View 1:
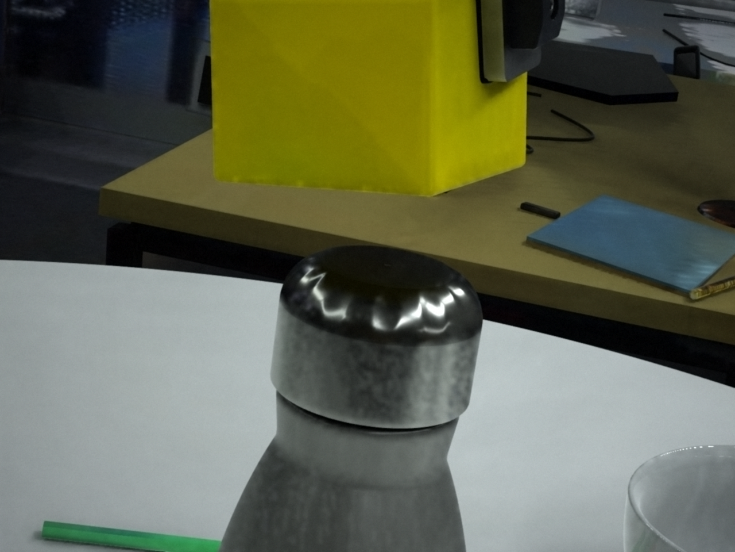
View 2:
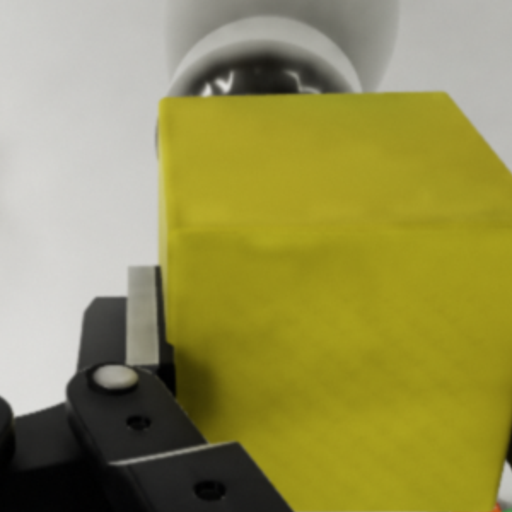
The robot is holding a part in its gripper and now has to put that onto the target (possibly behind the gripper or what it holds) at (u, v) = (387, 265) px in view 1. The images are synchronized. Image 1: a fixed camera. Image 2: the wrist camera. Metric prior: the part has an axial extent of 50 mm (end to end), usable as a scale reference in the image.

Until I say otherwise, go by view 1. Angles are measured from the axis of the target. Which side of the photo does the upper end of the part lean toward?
The left.

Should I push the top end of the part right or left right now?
Right

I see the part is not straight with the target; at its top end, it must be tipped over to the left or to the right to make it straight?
It must be tipped to the right.

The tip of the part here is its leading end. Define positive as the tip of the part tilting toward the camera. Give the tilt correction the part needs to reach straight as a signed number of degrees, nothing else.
-6

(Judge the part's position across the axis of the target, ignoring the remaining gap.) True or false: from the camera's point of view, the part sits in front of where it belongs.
False

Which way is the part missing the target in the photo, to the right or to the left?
It's missing it to the left.
